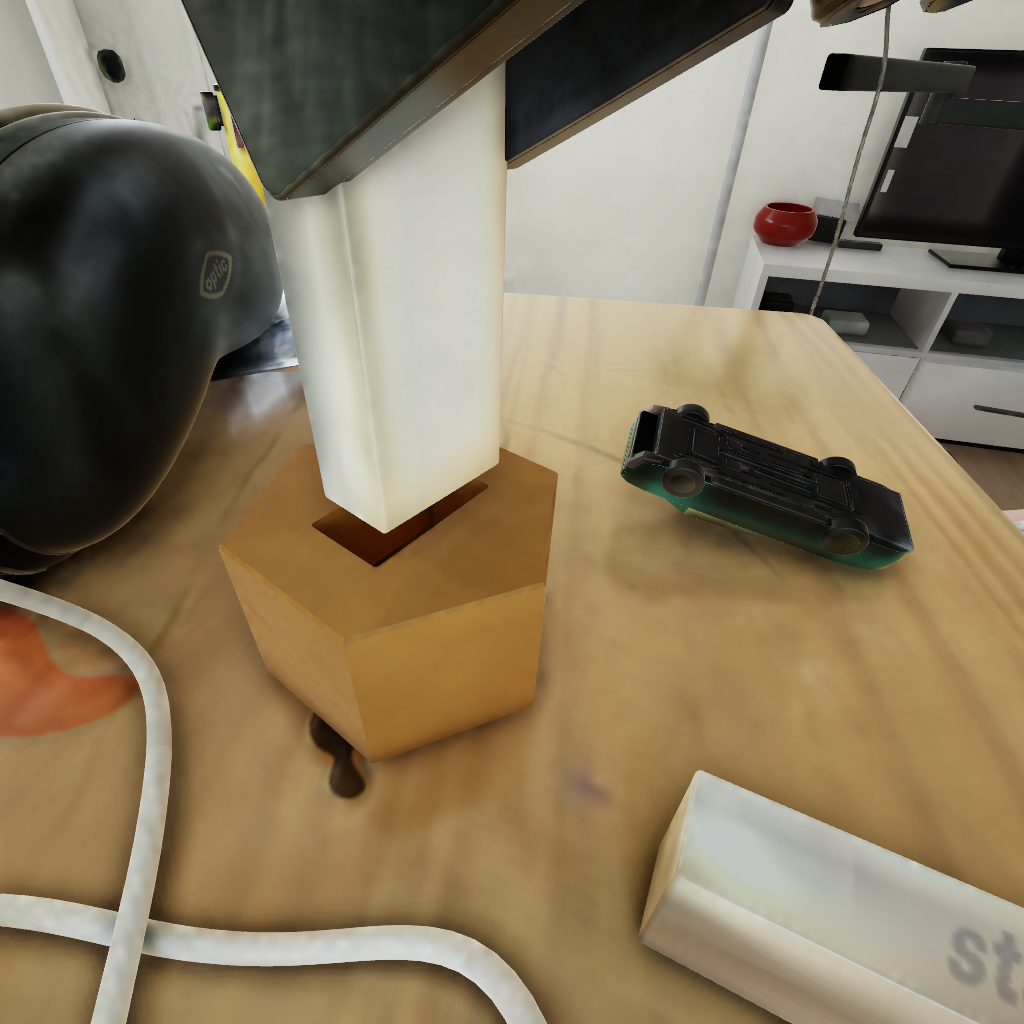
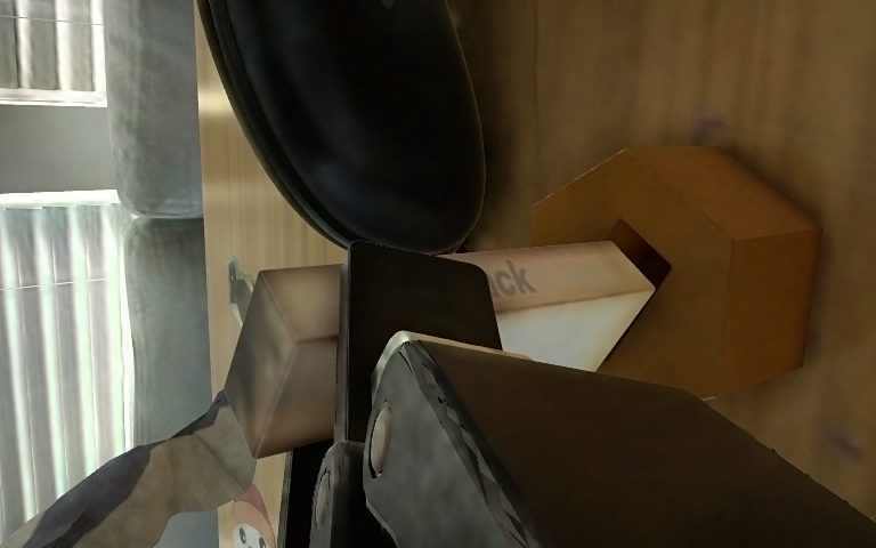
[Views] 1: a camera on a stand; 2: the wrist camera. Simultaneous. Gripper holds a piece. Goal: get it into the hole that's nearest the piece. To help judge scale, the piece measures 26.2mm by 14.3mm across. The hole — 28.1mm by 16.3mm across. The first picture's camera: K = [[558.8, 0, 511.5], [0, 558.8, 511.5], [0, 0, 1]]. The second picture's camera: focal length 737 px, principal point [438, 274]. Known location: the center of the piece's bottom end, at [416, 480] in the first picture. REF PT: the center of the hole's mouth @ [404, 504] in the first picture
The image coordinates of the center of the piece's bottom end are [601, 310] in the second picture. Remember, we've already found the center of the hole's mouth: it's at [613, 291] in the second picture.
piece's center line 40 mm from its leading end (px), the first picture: [395, 209]
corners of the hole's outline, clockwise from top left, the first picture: [309, 525], [426, 455], [490, 486], [375, 568]
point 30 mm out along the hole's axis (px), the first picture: [386, 340]
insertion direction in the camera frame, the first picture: [-0.04, 0.78, 0.63]
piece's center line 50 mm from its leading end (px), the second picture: [400, 344]
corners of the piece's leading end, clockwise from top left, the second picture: [611, 239], [658, 288], [591, 378], [552, 329]
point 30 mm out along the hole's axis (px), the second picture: [509, 310]
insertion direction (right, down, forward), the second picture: [0.80, -0.11, 0.59]
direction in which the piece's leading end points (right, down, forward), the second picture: [0.80, -0.08, 0.60]
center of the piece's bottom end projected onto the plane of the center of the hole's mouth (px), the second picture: [624, 305]
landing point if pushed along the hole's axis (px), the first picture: [419, 514]
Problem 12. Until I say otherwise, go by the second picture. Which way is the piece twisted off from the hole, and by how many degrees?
Clockwise, 2°
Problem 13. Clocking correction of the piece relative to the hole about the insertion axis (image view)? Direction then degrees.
CCW 2 deg
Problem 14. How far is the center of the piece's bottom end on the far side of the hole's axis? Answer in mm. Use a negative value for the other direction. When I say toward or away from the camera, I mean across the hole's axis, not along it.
-2.3
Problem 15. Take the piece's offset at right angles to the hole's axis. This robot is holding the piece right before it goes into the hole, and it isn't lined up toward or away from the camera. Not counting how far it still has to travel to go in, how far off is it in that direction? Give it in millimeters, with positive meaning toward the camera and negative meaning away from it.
+2.3 mm
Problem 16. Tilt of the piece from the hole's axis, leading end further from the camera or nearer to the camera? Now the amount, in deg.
0°
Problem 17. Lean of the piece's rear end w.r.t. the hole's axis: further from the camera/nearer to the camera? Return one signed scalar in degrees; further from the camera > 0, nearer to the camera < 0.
0
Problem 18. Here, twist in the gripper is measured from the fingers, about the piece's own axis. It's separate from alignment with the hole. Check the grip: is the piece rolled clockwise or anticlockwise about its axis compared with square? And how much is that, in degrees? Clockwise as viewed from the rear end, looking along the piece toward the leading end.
0°
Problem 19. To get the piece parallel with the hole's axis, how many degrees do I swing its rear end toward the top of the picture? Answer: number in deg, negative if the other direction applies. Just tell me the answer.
-1
